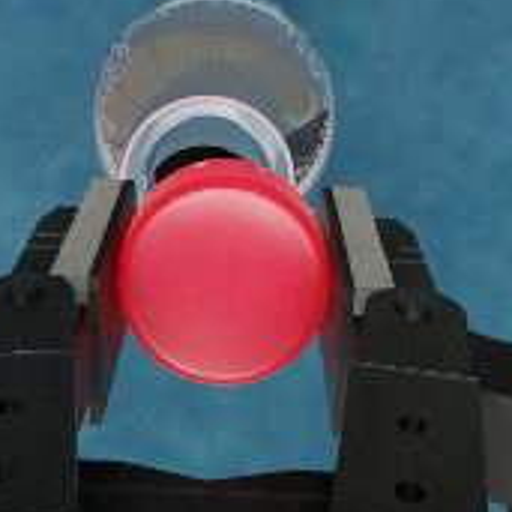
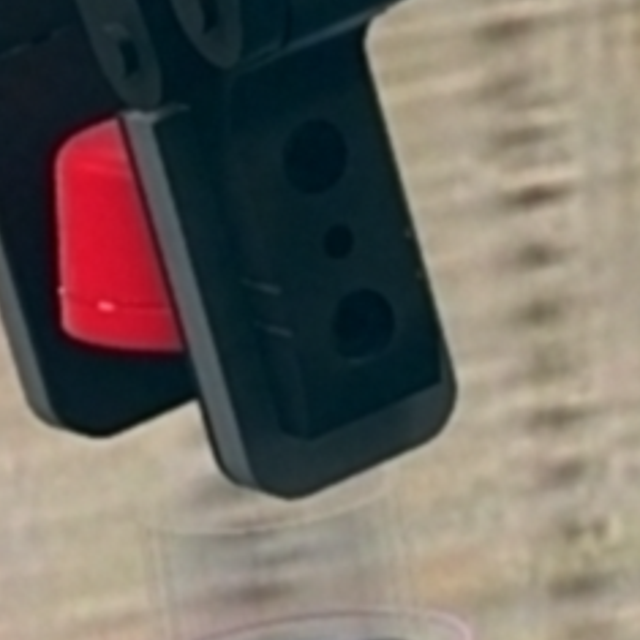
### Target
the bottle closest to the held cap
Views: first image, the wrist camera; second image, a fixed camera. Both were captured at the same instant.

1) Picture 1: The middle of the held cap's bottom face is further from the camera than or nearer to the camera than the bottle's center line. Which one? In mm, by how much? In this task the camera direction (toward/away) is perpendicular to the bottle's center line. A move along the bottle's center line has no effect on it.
Further, 3 mm

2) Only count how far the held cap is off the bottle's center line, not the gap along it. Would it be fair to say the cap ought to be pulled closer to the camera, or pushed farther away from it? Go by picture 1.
pulled

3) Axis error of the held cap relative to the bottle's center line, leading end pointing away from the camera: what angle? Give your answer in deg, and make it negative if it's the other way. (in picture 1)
5.8
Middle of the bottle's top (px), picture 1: (204, 205)
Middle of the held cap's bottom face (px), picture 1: (224, 256)
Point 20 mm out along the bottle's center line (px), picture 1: (201, 242)
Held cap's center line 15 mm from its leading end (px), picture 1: (223, 281)
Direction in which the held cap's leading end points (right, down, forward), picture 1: [0.03, -0.06, 1.00]
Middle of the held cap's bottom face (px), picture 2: (231, 315)
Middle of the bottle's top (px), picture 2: (269, 491)
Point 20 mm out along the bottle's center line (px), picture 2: (235, 283)
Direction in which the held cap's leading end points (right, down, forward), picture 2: [0.07, 0.97, 0.22]
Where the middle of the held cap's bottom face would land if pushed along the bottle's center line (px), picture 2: (262, 506)
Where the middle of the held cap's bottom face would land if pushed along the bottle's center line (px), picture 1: (225, 222)

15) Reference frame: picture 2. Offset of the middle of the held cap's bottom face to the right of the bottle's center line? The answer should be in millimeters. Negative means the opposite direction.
-1
